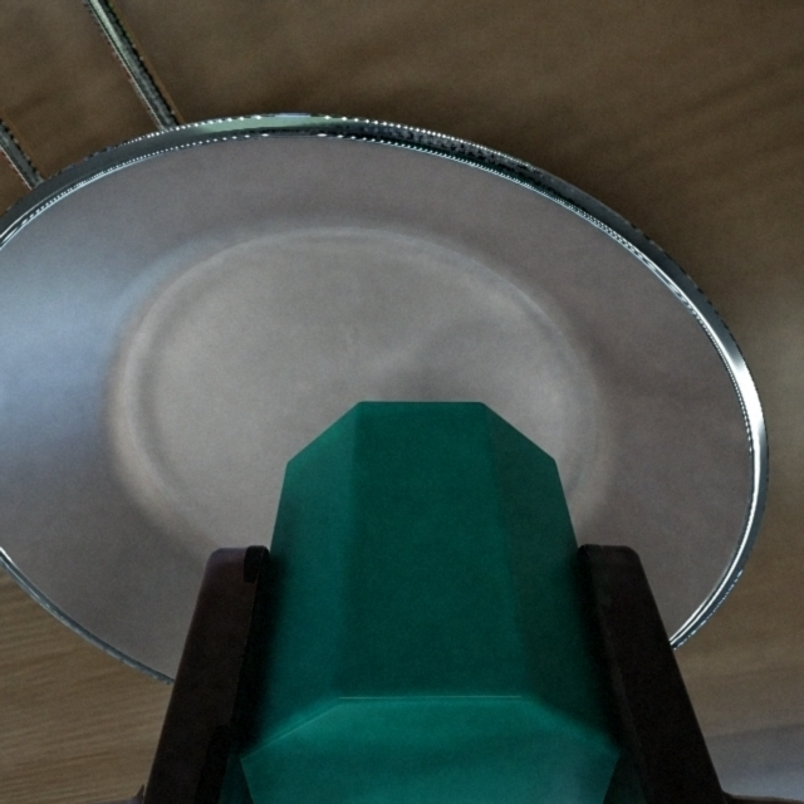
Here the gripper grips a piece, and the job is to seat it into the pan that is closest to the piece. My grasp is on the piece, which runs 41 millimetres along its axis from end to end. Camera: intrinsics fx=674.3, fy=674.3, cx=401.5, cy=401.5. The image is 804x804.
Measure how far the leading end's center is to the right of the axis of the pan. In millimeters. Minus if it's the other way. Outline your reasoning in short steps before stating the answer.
Leading end at (420, 496), pan at (340, 533)
Gap along the axis ≈ 6.6 mm
Pushed straight in, it lands at (423, 465)
Its miss has a component of 71.5 px to the right
Scale that way ≈ 6.1 px/mm
Offset = 71.5 / 6.1 = 11.7 mm
Final answer: 11.7
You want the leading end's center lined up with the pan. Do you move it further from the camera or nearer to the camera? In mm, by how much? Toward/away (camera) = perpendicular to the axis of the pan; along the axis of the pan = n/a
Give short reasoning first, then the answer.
Leading end at (420, 496), pan at (340, 533)
Gap along the axis ≈ 6.6 mm
Pushed straight in, it lands at (423, 465)
Its miss has a component of 79.1 px nearer to the camera
Scale that way ≈ 4.3 px/mm
Offset = 79.1 / 4.3 = 18.4 mm
Final answer: further, 18.4 mm
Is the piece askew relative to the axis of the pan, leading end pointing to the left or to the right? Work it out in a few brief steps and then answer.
Leading end at (420, 496)
30 mm back along its center line: (426, 689)
If it were straight, that would be at (403, 685)
The difference has a component of 23.6 px to the right
At about 8.86 px/mm, that's 23.6 / 8.86 = 2.7 mm
Its back end leans asin(2.7 / 30) = 5° that way, so its leading end points to the left
Final answer: left
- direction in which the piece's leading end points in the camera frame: [0.00, -0.62, 0.79]
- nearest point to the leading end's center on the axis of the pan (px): (333, 563)
